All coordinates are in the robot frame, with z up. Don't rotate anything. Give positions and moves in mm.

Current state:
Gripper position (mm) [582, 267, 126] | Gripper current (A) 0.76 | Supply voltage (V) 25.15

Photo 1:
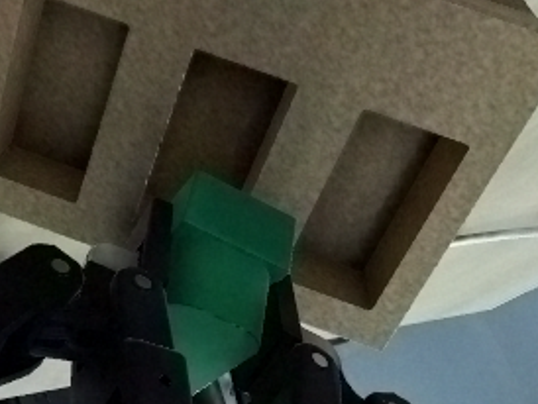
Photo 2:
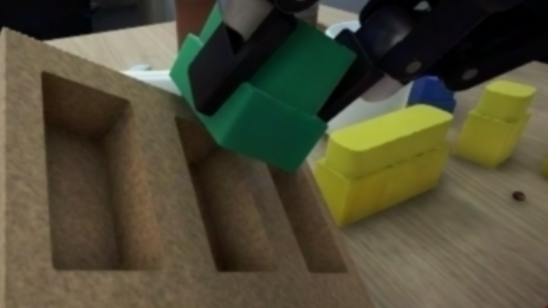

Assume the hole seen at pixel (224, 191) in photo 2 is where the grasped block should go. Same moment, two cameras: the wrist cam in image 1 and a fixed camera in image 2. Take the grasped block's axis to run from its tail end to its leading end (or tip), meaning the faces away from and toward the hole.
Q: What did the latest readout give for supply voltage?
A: 25.15 V
